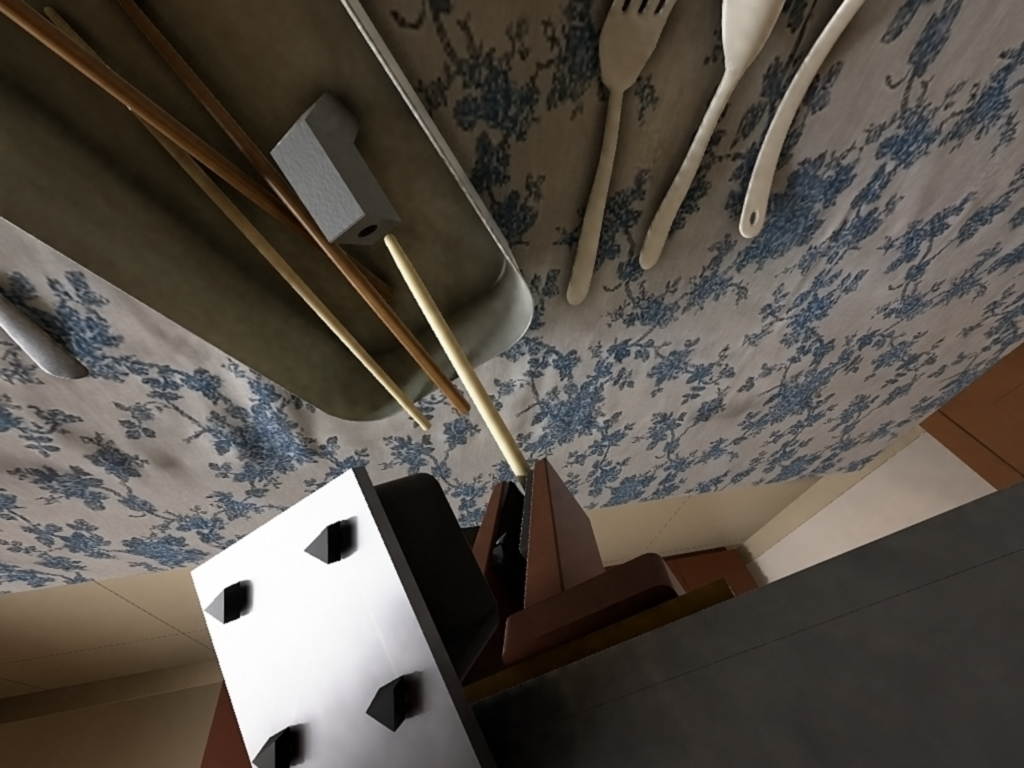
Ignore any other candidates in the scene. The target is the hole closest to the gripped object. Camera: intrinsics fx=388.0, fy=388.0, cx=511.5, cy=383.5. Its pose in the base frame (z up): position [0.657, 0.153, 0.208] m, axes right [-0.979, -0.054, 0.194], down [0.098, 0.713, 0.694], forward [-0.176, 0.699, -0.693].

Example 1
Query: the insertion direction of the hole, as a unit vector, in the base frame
[0.45, -0.70, -0.55]
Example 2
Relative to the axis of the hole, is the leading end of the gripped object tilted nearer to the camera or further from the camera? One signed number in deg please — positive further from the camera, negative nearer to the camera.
17
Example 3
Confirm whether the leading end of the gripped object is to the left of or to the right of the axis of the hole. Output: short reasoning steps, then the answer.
Leading end at (388, 236), hole at (367, 231)
Gap along the axis ≈ 4.9 mm
Pushed straight in, it lands at (380, 224)
Its miss has a component of 14.3 px to the right
Scale that way ≈ 2.83 px/mm
Offset = 14.3 / 2.83 = 5.1 mm
=> right
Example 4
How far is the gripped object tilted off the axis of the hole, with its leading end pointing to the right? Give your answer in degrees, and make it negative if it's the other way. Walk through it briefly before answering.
Leading end at (388, 236)
50 mm back along its center line: (456, 354)
If it were straight, that would be at (463, 355)
The difference has a component of 6.1 px to the left
At about 2.77 px/mm, that's 6.1 / 2.77 = 2.2 mm
Its back end leans asin(2.2 / 50) = 3° that way, so its leading end points to the right
=> 3
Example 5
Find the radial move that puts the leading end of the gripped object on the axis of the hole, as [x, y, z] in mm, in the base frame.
[4.5, 1.6, 1.7]
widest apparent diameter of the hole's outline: 23 px
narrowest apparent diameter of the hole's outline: 8 px
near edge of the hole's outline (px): (365, 227)
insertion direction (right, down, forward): [-0.51, -0.84, -0.18]
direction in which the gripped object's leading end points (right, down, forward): [-0.50, -0.86, 0.12]
